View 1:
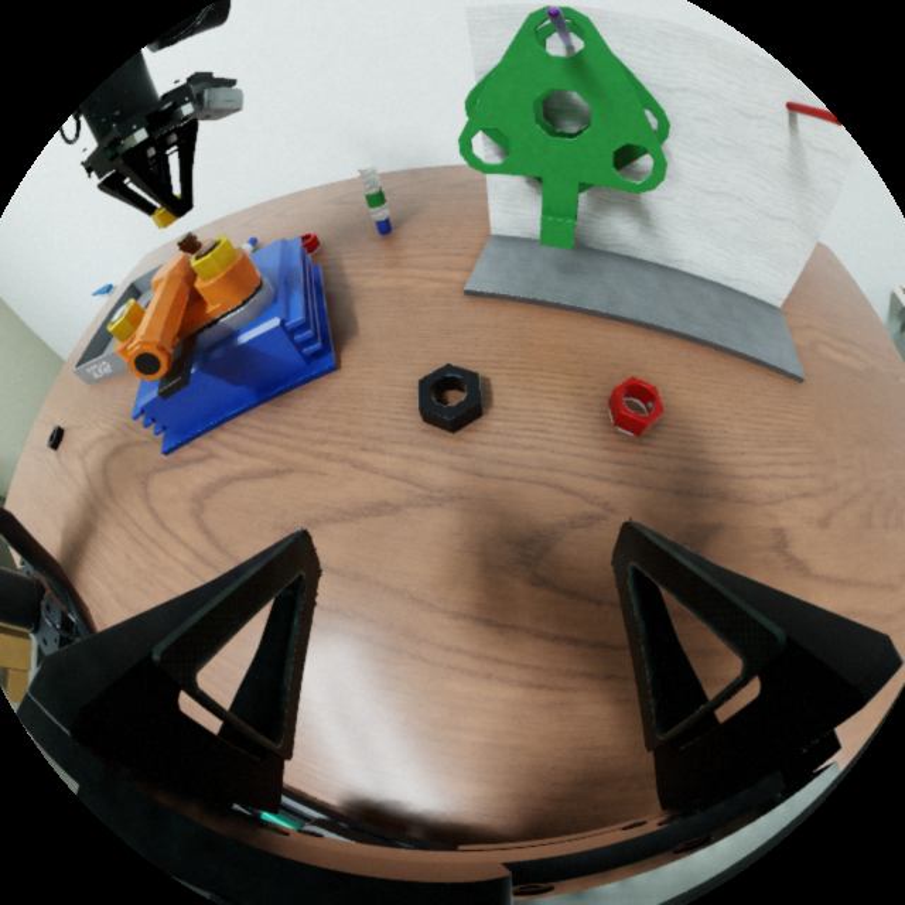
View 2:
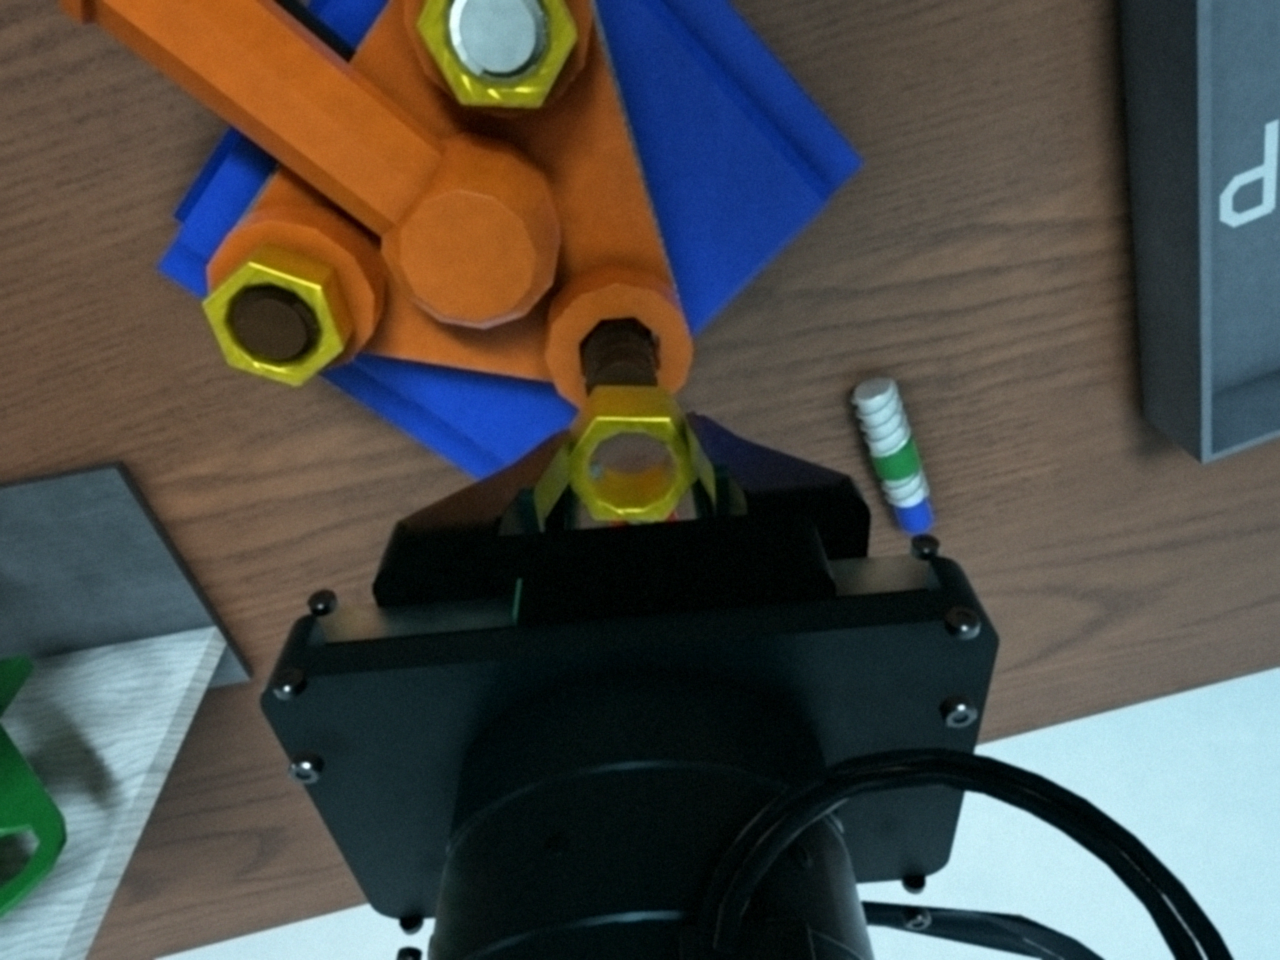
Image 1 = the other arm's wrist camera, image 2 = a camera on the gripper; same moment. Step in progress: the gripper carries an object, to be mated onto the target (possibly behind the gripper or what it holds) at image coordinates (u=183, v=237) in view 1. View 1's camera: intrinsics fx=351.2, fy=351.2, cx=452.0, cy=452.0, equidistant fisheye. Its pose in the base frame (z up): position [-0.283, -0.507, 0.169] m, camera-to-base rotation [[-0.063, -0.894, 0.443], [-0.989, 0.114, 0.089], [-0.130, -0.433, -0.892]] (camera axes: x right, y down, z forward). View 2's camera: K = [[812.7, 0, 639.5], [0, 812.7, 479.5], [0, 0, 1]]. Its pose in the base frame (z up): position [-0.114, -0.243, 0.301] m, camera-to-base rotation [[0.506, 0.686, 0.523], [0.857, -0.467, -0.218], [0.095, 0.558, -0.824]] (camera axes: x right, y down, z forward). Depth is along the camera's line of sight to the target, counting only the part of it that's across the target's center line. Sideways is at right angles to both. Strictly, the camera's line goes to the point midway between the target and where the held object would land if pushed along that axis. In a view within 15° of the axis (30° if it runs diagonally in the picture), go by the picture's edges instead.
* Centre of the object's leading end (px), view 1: (175, 217)
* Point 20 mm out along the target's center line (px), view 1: (172, 220)
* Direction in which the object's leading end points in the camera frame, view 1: [0.07, 0.41, 0.91]
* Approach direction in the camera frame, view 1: [0.13, 0.43, 0.89]
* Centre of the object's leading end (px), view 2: (629, 437)
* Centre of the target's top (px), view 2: (622, 389)
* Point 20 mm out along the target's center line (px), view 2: (628, 426)
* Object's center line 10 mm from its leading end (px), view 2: (630, 458)
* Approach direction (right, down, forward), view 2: [-0.09, -0.56, 0.82]
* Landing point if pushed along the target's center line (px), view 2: (623, 399)
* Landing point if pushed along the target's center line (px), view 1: (185, 234)
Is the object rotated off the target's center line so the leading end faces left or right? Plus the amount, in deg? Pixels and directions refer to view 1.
1° left
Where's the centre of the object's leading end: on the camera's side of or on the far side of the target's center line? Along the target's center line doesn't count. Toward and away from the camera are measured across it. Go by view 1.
Far side
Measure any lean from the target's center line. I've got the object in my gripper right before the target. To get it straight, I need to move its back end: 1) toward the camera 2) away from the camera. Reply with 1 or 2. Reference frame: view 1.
2
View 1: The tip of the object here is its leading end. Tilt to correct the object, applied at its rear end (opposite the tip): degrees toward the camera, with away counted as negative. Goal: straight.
-4°
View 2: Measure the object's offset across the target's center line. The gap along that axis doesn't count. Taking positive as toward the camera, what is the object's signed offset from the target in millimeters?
-3 mm
